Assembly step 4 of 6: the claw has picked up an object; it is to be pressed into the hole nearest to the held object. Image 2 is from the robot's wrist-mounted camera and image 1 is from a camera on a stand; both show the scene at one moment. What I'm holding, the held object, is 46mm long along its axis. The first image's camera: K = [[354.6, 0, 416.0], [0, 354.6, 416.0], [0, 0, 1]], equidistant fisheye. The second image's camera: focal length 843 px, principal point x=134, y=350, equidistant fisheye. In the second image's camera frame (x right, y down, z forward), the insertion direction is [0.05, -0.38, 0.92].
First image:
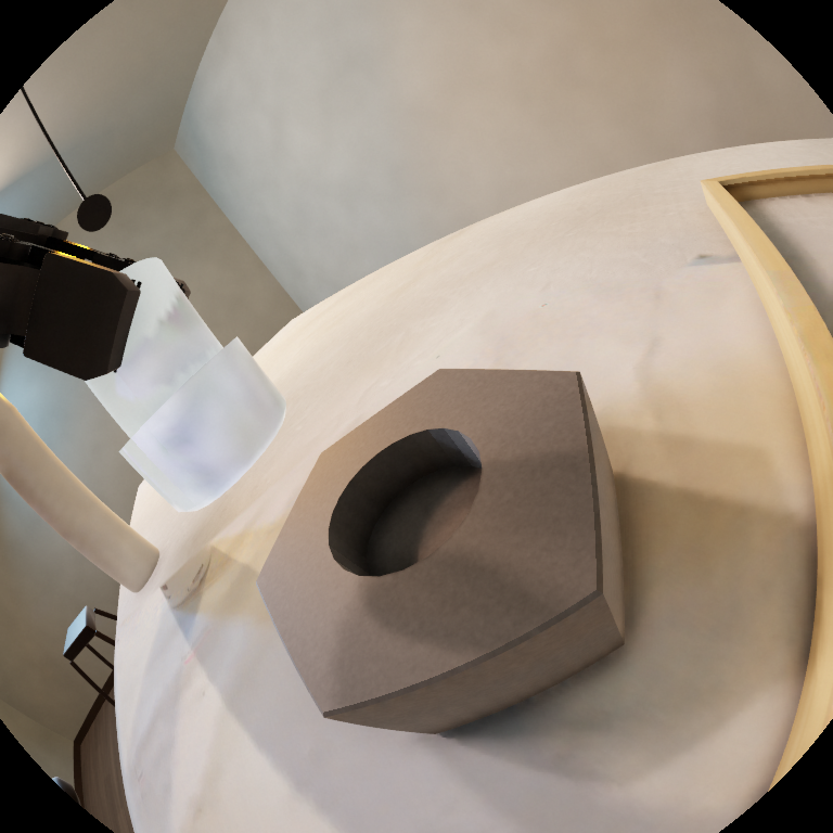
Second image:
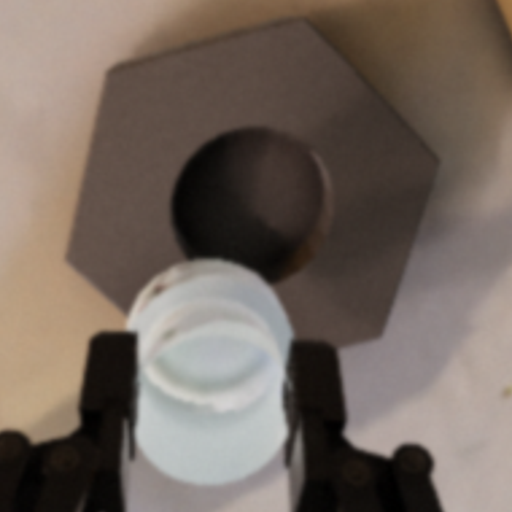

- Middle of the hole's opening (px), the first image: x=397, y=495
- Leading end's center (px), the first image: x=232, y=457
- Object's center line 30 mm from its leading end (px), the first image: x=148, y=359
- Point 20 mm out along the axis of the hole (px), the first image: x=341, y=438
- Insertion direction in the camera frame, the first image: [0.54, 0.69, 0.48]
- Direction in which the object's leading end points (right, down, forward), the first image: [0.51, 0.73, 0.47]
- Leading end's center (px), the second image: x=206, y=336
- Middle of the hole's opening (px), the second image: x=252, y=209
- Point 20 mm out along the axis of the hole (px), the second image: x=259, y=228
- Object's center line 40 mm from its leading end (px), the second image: x=209, y=404
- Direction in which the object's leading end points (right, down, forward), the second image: [0.06, -0.33, 0.94]
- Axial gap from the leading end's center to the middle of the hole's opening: 29.7 mm
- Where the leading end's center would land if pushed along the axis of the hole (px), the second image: x=203, y=295
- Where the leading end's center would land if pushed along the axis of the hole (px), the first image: x=316, y=528

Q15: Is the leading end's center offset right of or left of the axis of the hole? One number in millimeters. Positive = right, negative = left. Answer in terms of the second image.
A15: -16.8

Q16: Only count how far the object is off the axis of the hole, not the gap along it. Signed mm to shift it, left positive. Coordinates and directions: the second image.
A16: -16.8 mm

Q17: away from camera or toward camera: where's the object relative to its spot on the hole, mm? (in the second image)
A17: away from camera, 20.6 mm

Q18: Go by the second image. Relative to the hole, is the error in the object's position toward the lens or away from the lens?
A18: Away from the lens

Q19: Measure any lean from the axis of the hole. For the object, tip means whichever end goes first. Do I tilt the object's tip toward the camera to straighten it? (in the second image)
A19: Yes.

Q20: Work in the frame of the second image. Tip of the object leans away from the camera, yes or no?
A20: Yes

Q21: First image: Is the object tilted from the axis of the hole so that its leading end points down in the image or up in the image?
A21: Down

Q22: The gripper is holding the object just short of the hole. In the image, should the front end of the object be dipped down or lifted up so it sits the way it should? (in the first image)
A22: up
